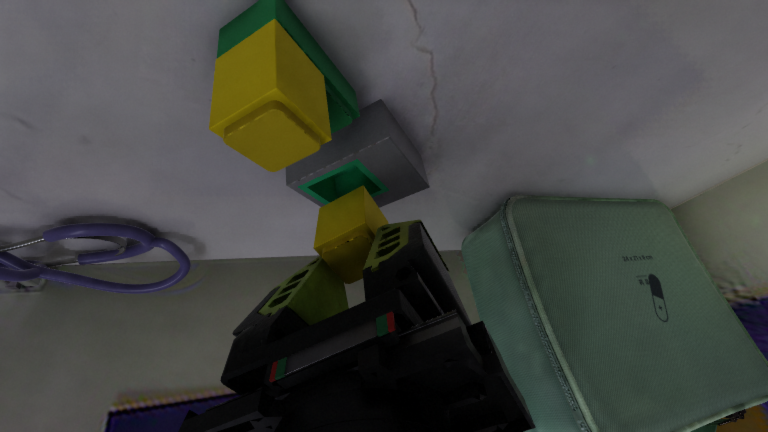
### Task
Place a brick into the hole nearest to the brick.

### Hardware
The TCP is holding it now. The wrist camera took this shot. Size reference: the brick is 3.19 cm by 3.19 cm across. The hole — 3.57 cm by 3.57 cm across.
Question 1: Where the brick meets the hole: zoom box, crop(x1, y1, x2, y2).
crop(240, 130, 410, 300)
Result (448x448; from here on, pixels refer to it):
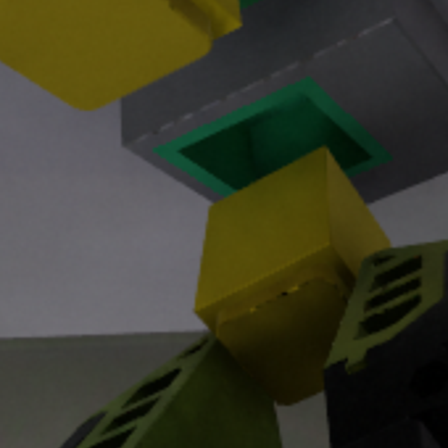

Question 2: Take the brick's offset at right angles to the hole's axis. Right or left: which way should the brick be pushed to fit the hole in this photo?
It should be pushed to the left.

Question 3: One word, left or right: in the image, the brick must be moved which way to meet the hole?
left

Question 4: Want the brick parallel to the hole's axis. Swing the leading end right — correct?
no

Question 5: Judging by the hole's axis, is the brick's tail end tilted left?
yes

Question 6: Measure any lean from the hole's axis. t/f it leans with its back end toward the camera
true

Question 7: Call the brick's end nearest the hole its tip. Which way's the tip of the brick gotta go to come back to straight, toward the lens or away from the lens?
Toward

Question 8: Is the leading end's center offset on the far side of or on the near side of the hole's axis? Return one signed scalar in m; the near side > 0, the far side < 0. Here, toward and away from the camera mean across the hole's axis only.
-0.0007

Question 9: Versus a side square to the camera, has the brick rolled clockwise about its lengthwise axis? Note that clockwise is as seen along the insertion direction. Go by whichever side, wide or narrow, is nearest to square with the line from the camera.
no

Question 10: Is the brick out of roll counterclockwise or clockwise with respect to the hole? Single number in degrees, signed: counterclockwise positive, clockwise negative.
-2

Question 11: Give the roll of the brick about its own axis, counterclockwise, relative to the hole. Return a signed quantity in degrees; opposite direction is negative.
-2

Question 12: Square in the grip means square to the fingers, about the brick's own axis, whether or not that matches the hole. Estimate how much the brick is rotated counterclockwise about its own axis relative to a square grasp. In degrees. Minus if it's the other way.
1
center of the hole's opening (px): [278, 154]
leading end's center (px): [301, 224]
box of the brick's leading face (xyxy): [208, 144, 391, 296]
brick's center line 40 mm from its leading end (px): [302, 335]
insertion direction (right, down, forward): [-0.17, -0.87, 0.46]
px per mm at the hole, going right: 4.0
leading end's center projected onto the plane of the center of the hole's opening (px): [291, 154]
